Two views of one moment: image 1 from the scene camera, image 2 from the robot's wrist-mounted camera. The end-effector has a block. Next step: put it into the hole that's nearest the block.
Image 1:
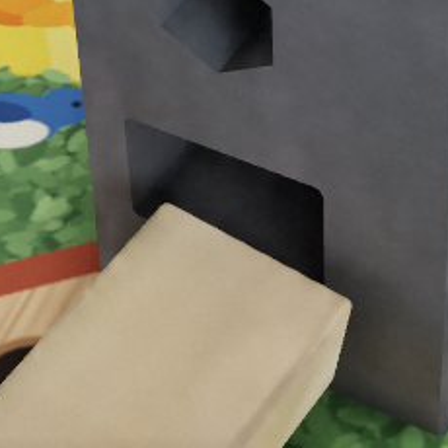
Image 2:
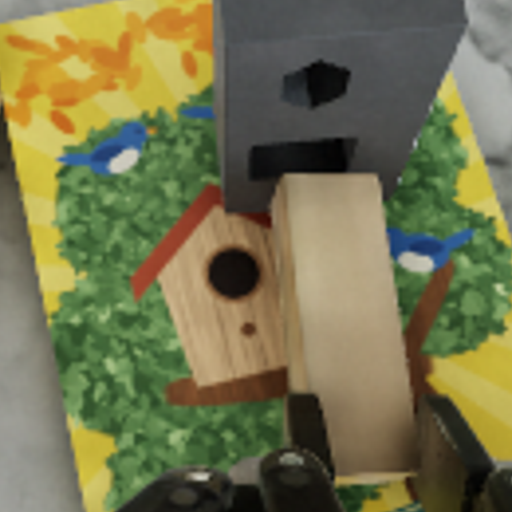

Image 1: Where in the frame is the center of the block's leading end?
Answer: (250, 288)

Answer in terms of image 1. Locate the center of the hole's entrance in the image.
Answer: (223, 202)

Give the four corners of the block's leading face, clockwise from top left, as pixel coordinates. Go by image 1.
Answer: (165, 197), (355, 299), (334, 379), (153, 278)

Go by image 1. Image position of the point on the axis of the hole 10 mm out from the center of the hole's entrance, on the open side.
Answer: (179, 258)

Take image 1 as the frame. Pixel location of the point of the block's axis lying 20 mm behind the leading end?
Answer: (159, 403)

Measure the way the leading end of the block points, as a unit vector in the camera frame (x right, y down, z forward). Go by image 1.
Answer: [0.58, -0.57, 0.58]

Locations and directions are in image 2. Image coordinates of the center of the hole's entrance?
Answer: (301, 159)

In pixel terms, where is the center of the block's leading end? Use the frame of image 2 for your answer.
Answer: (322, 188)

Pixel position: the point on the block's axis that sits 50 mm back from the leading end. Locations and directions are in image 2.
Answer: (348, 377)

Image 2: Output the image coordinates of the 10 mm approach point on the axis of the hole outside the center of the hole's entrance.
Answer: (306, 196)

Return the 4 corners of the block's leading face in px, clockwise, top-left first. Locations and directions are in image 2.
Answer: (282, 171), (379, 173), (359, 204), (269, 203)

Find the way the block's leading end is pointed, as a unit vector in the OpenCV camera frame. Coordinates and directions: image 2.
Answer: [-0.09, -0.96, 0.26]

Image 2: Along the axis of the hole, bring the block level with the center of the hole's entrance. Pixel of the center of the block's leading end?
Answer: (320, 173)

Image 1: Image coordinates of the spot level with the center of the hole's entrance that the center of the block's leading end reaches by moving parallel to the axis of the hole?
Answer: (268, 264)

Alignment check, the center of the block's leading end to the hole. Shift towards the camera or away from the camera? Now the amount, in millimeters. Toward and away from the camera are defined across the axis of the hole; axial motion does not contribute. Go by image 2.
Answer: towards, 8.4 mm

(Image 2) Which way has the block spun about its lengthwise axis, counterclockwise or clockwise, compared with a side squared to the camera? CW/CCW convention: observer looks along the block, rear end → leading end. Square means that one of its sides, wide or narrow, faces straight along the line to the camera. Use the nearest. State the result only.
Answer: clockwise

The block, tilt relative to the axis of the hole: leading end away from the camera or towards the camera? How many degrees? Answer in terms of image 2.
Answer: away, 1°

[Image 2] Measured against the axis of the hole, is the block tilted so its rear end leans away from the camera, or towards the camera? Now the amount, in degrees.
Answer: towards, 1°

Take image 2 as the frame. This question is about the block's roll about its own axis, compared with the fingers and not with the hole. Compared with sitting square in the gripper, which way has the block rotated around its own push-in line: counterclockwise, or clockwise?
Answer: It has rotated clockwise, by 9 degrees.

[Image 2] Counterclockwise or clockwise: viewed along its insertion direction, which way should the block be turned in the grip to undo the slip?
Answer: It should be turned counterclockwise in the grip.

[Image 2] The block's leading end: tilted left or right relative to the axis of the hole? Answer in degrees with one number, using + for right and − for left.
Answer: 0

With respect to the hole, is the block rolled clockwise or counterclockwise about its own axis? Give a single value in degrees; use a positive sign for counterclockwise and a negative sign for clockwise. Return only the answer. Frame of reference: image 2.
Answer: -9
